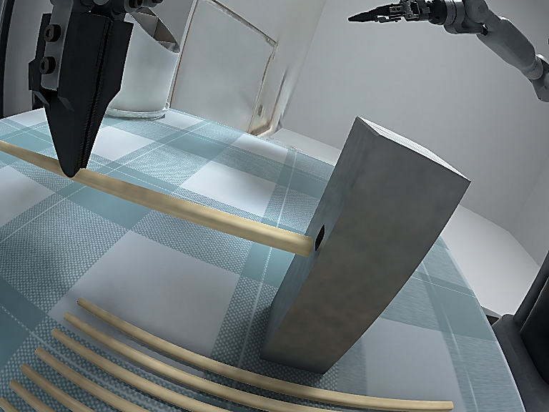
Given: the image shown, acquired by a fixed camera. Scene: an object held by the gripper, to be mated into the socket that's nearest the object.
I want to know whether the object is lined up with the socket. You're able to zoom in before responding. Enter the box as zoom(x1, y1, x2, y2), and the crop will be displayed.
zoom(190, 180, 340, 330)
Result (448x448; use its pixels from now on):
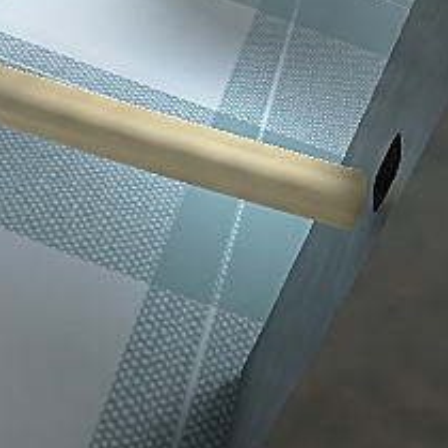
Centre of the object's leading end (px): (359, 201)
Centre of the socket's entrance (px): (386, 172)
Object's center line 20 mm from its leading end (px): (183, 150)
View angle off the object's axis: 80°
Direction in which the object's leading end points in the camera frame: [0.96, 0.28, 0.01]
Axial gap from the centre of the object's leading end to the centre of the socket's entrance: 0.0018 m
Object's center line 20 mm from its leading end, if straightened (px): (187, 140)
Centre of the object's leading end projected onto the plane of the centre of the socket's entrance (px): (374, 206)
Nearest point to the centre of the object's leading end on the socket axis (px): (371, 167)
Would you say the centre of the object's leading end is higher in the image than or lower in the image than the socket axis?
Lower
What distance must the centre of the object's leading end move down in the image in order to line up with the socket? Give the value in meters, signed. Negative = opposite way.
-0.0040
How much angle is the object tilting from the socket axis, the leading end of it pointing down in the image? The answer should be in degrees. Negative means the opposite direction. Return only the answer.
-3
